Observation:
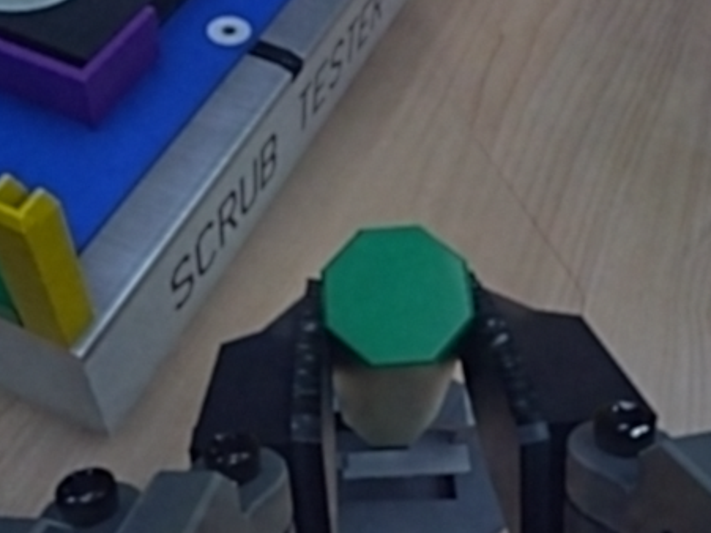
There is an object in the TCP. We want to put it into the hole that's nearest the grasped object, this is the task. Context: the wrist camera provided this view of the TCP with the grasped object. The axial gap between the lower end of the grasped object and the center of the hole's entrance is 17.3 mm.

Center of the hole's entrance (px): (377,456)
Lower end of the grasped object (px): (388,431)
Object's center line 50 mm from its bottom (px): (391,393)
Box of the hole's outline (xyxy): [301, 414, 457, 501]
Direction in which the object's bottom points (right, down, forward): [0.07, 0.36, 0.93]
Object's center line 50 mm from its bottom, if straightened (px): (418,334)
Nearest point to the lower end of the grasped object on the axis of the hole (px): (385,430)
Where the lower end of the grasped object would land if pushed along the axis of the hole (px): (380,457)
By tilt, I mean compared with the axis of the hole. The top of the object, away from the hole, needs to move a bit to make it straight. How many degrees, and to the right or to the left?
2° to the right
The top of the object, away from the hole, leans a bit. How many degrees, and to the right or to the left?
2° to the left
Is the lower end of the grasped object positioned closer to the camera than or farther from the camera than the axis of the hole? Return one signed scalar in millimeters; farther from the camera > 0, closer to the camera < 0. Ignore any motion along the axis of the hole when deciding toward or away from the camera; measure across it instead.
0
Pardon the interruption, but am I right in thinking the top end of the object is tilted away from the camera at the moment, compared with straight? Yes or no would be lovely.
No
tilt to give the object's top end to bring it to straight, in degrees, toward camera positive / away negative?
-17°
